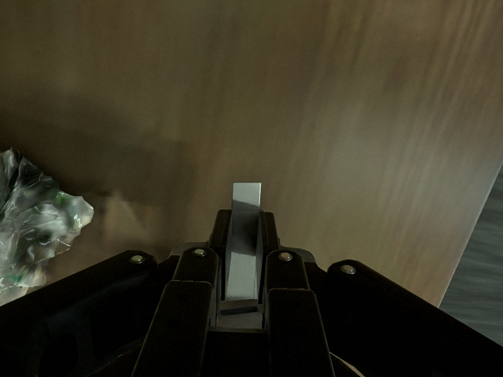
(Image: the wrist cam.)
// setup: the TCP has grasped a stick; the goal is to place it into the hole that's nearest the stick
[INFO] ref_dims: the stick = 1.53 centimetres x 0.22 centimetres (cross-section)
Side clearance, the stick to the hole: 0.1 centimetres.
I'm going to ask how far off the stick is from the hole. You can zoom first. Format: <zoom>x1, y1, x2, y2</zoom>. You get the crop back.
<zoom>120, 197, 300, 377</zoom>
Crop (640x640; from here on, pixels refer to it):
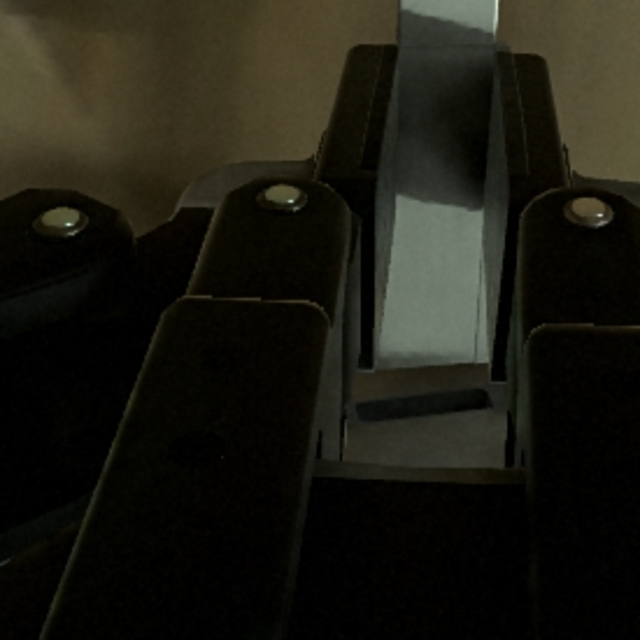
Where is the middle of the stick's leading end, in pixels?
[429, 362]
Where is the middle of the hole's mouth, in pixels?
[424, 405]
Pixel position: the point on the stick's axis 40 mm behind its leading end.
[445, 71]
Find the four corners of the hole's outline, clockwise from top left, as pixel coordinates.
[354, 403], [485, 387], [494, 407], [359, 424]
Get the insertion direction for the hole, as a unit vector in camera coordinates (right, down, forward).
[-0.05, 0.95, 0.32]
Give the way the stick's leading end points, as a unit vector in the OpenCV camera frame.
[-0.06, 0.96, 0.27]
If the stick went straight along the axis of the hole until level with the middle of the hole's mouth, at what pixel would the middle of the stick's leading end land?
[428, 383]
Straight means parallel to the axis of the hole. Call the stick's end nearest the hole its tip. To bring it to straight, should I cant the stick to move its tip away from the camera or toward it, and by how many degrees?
Tip away from the camera, 3°
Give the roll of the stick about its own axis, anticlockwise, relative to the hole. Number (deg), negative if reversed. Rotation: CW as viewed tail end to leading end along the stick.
-2
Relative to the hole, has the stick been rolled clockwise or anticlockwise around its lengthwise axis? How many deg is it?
clockwise, 2°
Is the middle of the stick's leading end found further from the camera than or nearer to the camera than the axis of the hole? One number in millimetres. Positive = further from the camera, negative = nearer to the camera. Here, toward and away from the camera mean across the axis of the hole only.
4.5
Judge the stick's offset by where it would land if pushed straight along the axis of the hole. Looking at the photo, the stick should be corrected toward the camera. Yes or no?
Yes
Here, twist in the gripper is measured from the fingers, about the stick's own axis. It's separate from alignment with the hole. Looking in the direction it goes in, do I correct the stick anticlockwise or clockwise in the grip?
clockwise
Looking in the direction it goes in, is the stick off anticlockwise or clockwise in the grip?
anticlockwise
